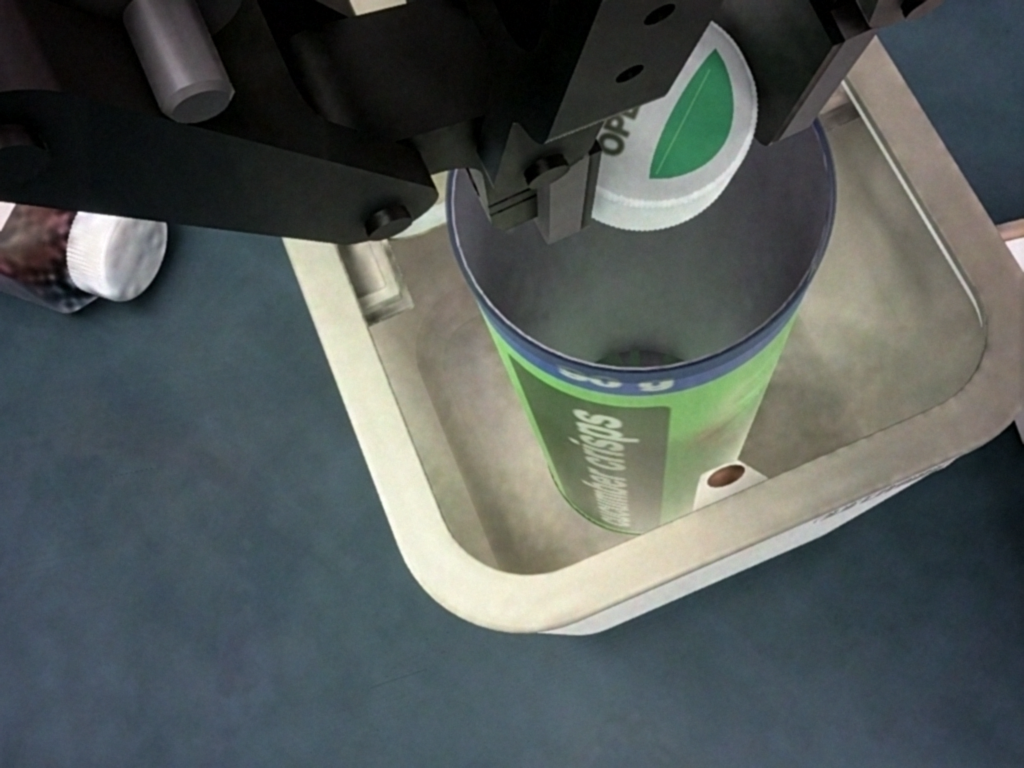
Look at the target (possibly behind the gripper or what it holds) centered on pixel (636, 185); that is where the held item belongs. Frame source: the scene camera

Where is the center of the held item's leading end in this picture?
(641, 133)
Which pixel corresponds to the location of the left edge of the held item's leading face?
(541, 133)
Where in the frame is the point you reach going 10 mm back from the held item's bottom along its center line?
(649, 111)
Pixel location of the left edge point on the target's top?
(443, 192)
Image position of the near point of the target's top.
(638, 373)
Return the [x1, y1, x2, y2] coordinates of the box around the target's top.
[444, 16, 838, 373]
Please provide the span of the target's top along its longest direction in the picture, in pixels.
394
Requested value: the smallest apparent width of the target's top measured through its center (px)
354
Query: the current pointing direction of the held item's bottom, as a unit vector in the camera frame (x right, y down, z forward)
[0.01, 0.08, 1.00]
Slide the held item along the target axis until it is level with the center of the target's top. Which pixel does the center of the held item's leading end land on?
(641, 186)
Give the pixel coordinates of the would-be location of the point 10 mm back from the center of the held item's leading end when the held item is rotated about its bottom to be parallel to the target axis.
(641, 98)
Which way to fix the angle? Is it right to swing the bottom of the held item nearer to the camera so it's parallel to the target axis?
Yes
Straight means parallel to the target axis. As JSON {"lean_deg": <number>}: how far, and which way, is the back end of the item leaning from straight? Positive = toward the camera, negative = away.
{"lean_deg": 11}
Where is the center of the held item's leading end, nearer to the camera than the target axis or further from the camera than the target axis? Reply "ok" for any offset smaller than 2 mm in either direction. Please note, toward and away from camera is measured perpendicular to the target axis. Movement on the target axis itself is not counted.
ok
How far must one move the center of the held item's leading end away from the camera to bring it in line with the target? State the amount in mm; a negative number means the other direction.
0.1
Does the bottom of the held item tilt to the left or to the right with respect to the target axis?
Left
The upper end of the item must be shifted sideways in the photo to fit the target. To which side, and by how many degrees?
Left, 7°
